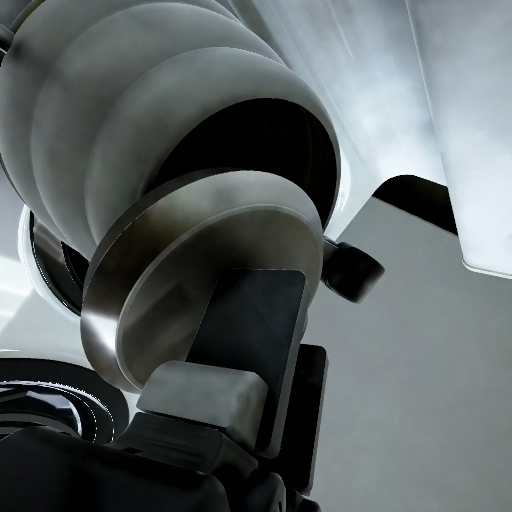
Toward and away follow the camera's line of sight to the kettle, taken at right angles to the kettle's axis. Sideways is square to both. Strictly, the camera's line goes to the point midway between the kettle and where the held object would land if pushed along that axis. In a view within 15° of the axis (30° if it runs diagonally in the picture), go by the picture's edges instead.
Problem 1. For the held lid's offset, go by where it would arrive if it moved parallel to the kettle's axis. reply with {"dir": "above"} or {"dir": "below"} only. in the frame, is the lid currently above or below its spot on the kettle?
{"dir": "below"}
